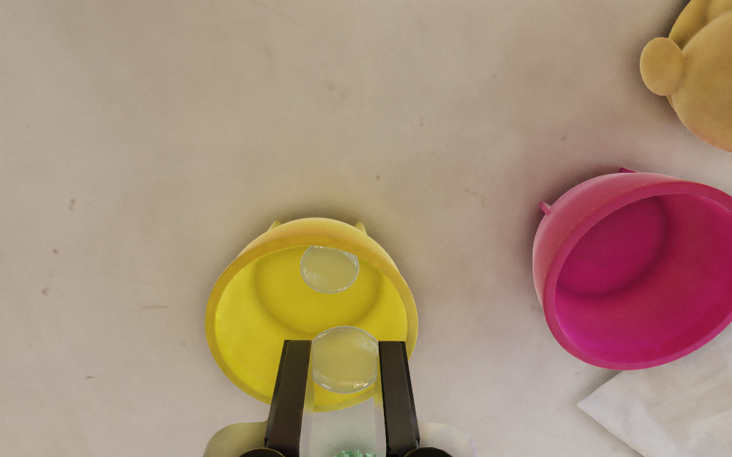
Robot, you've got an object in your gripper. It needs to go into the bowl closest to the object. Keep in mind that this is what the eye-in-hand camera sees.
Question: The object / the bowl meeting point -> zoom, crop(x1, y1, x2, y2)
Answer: crop(110, 67, 500, 457)
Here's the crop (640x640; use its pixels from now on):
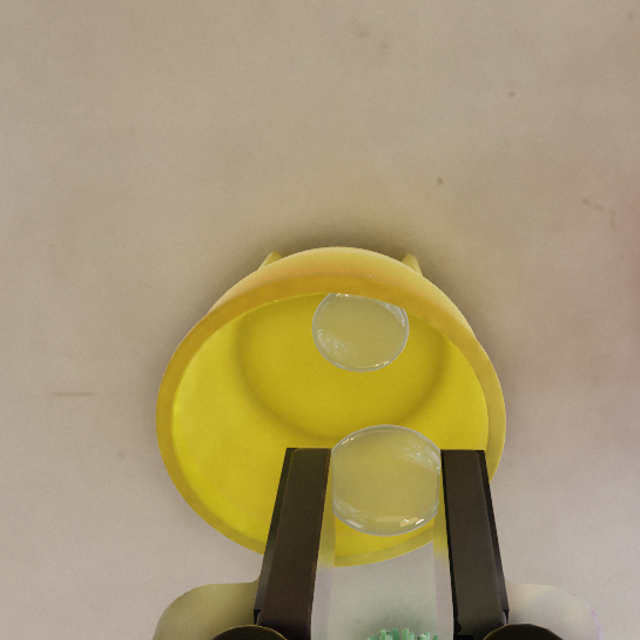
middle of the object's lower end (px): [386, 469]
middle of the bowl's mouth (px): [332, 435]
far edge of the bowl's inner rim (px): [327, 556]
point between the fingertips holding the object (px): [385, 494]
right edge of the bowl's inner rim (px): [488, 440]
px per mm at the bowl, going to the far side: 4.9
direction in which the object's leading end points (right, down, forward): [-0.02, -0.40, 0.91]
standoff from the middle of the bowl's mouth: 5.9 mm
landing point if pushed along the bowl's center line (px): [386, 447]
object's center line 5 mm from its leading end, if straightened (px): [386, 489]
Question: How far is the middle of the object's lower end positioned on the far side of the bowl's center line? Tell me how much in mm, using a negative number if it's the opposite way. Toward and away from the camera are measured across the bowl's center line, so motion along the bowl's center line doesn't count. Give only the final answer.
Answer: +2.2
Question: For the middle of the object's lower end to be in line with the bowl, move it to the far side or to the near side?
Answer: near side
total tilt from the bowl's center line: 1°
